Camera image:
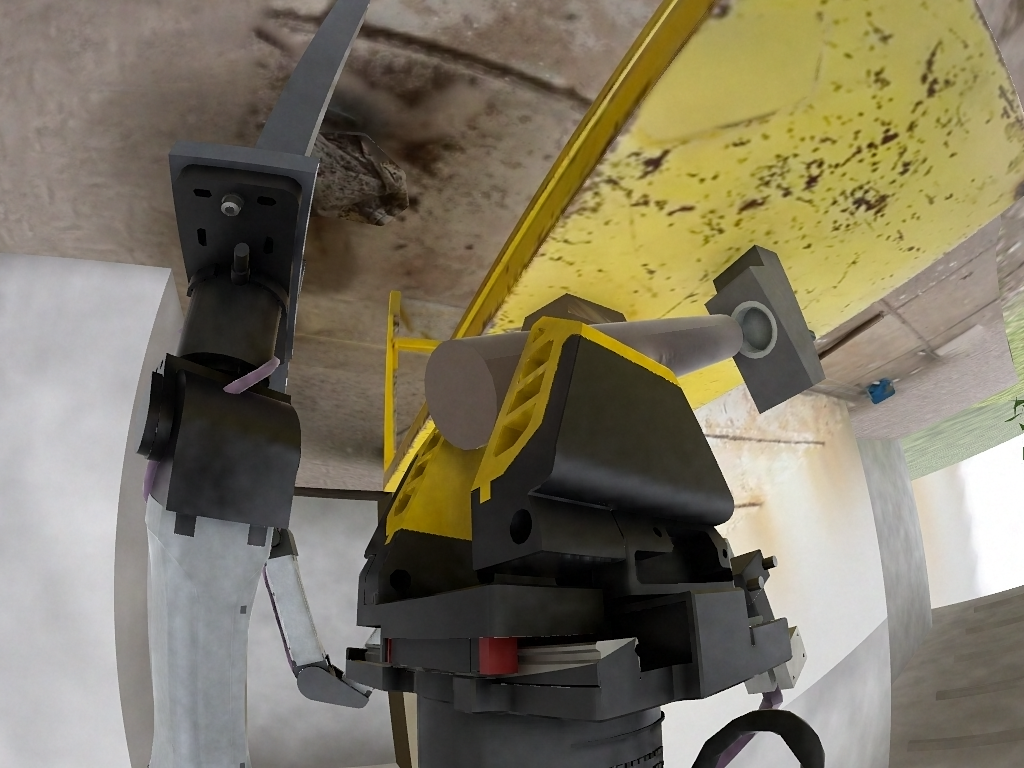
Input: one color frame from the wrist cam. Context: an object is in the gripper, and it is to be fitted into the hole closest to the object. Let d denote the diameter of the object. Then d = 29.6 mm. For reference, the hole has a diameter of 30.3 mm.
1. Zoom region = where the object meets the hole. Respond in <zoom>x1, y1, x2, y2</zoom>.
<zoom>590, 260, 810, 480</zoom>
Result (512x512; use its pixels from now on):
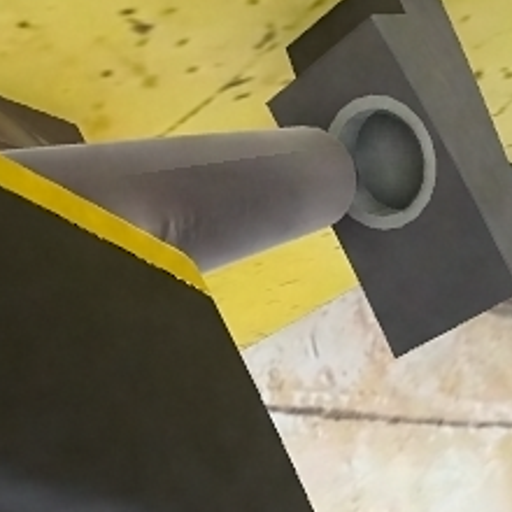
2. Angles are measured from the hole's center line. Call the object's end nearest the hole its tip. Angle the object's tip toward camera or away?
toward
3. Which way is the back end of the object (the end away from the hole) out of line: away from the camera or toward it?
Toward it
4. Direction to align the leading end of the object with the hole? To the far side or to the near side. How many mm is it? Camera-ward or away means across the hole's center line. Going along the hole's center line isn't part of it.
Near side, 19.8 mm
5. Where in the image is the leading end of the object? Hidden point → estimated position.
x=307, y=178
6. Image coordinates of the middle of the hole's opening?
x=378, y=162
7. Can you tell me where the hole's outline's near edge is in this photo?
x=423, y=151
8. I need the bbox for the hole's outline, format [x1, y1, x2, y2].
[334, 108, 424, 216]
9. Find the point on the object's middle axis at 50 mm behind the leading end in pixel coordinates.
x=248, y=192
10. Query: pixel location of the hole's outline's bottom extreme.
x=390, y=216
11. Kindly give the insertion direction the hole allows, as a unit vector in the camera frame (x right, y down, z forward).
[0.86, -0.20, 0.47]
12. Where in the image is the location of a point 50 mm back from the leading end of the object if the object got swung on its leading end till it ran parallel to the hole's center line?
x=199, y=204
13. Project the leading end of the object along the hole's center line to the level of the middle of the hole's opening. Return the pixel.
x=323, y=175
